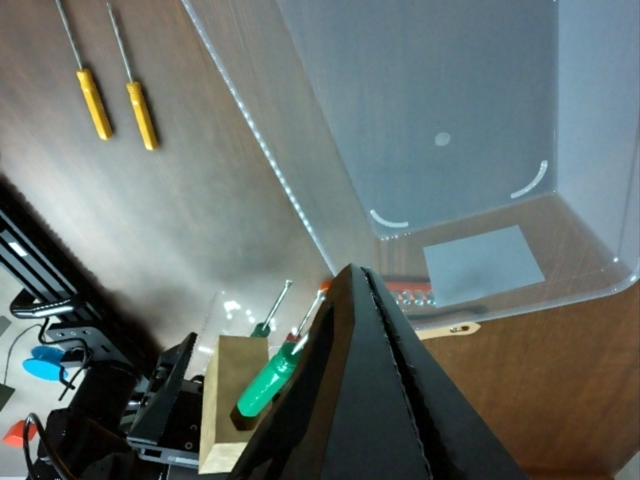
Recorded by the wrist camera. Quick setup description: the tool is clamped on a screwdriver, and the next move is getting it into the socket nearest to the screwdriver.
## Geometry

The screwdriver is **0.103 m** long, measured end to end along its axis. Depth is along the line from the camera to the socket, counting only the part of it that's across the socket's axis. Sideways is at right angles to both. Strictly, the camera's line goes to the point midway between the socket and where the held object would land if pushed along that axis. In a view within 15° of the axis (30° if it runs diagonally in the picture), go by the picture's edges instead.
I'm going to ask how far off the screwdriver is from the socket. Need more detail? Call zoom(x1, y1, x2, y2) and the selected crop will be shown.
zoom(200, 340, 320, 460)
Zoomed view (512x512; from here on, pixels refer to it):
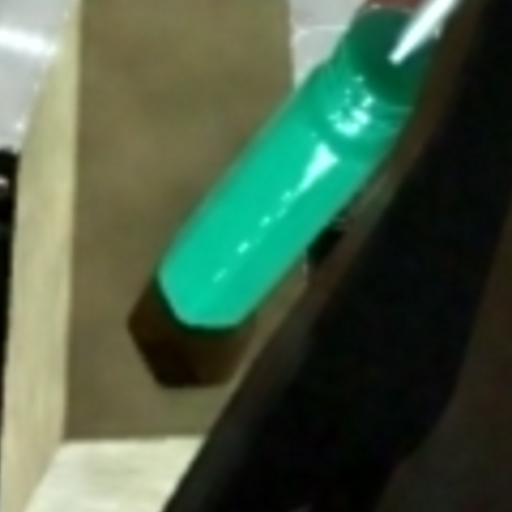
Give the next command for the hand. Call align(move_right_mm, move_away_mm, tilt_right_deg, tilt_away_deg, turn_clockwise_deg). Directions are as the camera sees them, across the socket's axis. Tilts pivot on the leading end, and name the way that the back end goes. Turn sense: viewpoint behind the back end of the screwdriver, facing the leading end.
align(1.3, 2.3, -5, -4, 0)
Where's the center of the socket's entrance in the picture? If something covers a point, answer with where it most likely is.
(193, 322)
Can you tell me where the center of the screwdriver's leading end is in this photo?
(202, 284)
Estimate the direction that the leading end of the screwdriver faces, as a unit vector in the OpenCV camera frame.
[-0.46, 0.67, 0.58]
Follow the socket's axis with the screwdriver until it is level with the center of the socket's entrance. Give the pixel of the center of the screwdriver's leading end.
(173, 332)
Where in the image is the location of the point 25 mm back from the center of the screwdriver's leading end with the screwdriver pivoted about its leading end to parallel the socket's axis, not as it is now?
(261, 186)
